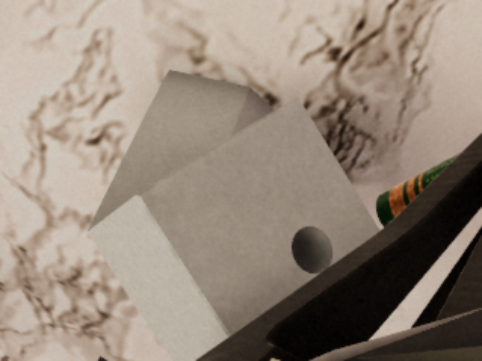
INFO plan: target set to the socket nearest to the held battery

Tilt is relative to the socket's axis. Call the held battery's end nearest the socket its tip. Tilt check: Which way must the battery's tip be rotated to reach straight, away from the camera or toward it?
The tip must be rotated 11.2° away from the camera.
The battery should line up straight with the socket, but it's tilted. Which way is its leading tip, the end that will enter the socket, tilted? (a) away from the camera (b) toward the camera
b
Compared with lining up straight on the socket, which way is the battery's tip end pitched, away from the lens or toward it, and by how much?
Toward the lens, 11.2°
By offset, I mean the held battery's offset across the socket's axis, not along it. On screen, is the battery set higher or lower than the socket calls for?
higher
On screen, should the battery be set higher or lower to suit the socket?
lower
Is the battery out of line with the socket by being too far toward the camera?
No
